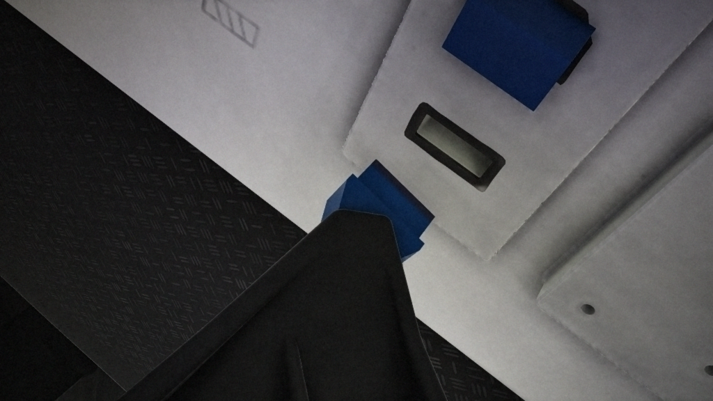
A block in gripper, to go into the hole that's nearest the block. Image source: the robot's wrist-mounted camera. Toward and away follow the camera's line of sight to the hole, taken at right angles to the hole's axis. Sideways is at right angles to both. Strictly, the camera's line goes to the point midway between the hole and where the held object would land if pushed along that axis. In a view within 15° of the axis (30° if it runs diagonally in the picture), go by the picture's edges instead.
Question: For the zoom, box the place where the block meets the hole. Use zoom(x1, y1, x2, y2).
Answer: zoom(340, 100, 530, 290)
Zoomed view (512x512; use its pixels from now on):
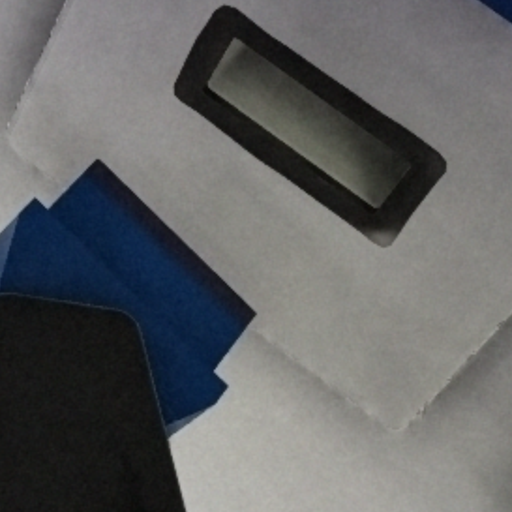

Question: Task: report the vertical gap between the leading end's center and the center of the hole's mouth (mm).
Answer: 19.6 mm

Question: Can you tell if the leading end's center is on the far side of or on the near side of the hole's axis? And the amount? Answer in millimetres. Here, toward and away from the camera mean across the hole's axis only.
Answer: Far side, 4.4 mm

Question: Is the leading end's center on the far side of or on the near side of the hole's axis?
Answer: Far side

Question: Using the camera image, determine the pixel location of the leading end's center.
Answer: [157, 254]

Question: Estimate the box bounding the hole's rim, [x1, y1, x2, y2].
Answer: [199, 34, 413, 216]

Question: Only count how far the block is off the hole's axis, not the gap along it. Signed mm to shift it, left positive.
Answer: -2.4 mm

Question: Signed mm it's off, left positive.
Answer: 2.4 mm

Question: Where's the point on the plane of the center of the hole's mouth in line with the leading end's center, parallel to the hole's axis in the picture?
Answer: [258, 137]

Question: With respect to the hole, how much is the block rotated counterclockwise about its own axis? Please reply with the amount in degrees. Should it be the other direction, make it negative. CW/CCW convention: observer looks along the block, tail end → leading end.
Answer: -12

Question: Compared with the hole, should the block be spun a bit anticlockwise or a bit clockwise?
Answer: anticlockwise

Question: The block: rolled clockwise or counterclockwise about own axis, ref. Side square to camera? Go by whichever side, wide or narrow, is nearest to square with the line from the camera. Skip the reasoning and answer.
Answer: Clockwise

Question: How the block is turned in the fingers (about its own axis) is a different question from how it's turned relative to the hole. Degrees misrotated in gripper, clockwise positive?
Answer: +6°

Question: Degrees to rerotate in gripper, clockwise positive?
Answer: -6°

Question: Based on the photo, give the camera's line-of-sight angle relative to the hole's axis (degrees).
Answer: 40 deg

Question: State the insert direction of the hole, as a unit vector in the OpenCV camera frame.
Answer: [0.52, -0.55, 0.66]

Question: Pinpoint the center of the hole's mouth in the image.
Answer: [303, 126]

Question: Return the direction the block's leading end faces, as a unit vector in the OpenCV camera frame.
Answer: [0.51, -0.55, 0.67]

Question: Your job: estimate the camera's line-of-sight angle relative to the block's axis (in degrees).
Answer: 45 deg

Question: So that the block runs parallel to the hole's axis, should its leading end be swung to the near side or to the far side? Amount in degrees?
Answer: Near side, 1 deg

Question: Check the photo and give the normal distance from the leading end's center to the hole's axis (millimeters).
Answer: 5.0 mm
